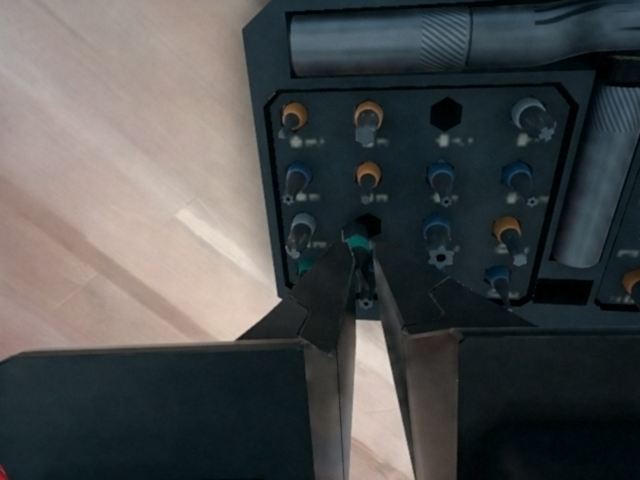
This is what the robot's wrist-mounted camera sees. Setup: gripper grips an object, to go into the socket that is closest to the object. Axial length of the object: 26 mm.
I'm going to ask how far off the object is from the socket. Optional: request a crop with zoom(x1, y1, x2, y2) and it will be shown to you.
zoom(290, 200, 410, 320)
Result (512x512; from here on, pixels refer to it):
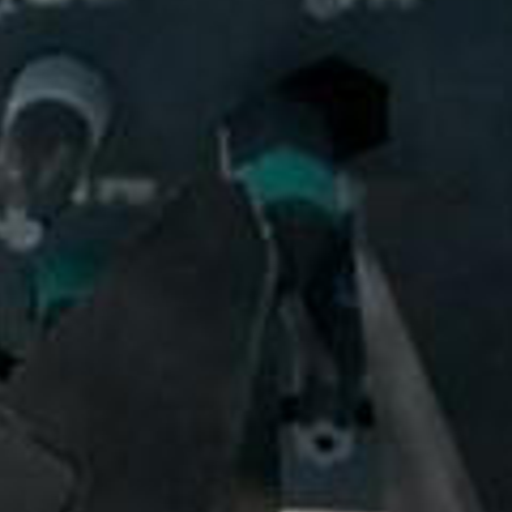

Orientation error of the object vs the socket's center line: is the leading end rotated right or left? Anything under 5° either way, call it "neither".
left

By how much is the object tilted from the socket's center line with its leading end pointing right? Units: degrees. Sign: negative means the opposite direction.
-8

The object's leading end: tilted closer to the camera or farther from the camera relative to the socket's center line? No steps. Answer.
farther

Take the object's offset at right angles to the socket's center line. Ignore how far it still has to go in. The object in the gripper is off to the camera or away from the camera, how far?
Away from the camera, 1.5 mm.

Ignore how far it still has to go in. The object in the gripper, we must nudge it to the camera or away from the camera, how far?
To the camera, 1.5 mm.

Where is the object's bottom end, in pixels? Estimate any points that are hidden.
[271, 134]

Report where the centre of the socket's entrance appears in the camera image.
[333, 111]

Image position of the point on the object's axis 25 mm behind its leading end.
[309, 334]

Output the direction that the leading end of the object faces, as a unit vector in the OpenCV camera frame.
[-0.01, -0.43, 0.90]

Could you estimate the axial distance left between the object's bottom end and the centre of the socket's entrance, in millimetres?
1.3 mm

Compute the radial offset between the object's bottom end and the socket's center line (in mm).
4.0 mm
